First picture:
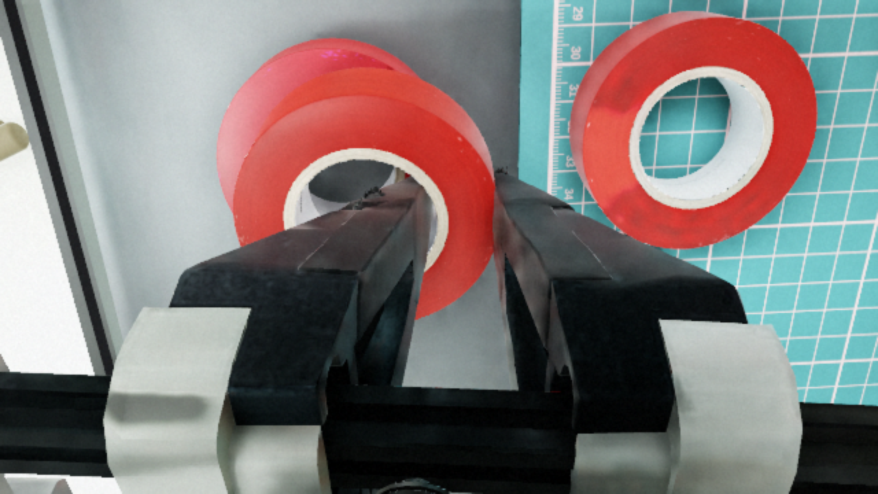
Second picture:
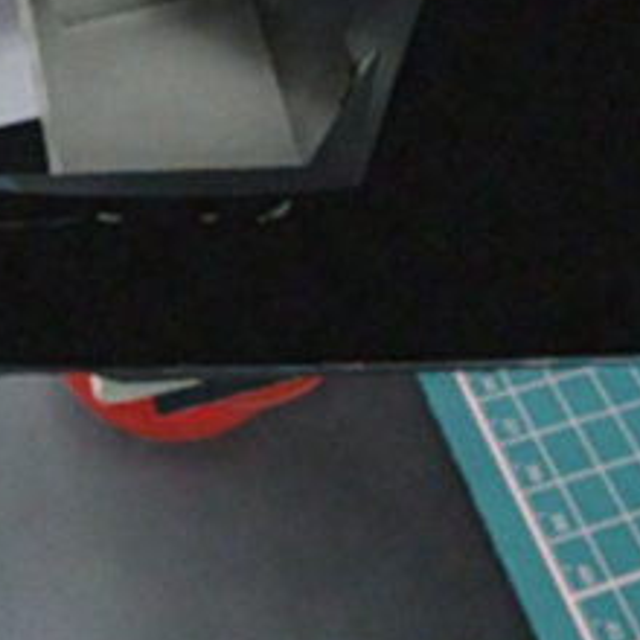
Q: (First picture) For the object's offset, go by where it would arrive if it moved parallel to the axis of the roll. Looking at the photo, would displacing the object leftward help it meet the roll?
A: Yes
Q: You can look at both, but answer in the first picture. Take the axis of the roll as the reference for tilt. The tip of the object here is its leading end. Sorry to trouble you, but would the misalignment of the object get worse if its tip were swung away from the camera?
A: No
